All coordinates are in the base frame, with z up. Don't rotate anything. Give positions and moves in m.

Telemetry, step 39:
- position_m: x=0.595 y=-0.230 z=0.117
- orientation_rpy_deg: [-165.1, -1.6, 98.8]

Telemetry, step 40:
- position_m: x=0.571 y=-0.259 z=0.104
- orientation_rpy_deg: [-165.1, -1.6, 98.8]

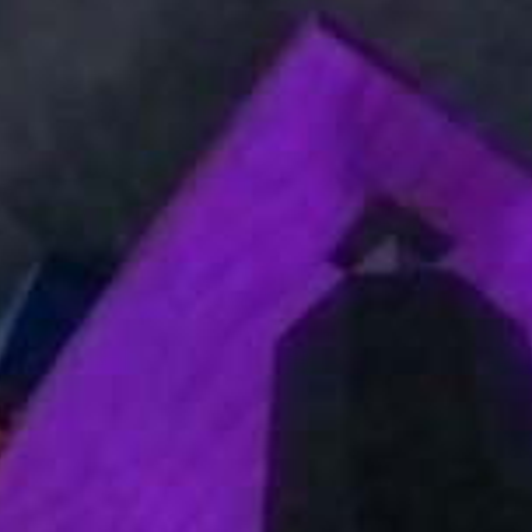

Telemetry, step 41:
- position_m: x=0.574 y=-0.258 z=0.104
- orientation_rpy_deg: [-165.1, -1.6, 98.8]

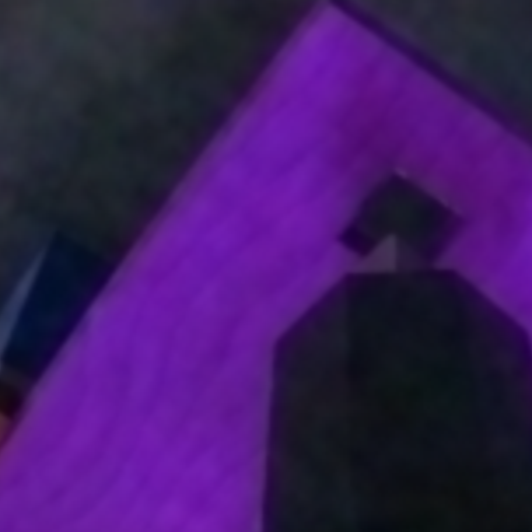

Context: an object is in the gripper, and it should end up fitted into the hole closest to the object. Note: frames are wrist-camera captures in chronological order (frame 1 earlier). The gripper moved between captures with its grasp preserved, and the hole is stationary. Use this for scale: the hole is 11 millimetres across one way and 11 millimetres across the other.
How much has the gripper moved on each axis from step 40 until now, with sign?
x=0.003 y=0.001 z=0.000
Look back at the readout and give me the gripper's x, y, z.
x=0.574 y=-0.258 z=0.104
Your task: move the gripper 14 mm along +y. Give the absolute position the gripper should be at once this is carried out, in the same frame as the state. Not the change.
x=0.574 y=-0.244 z=0.104
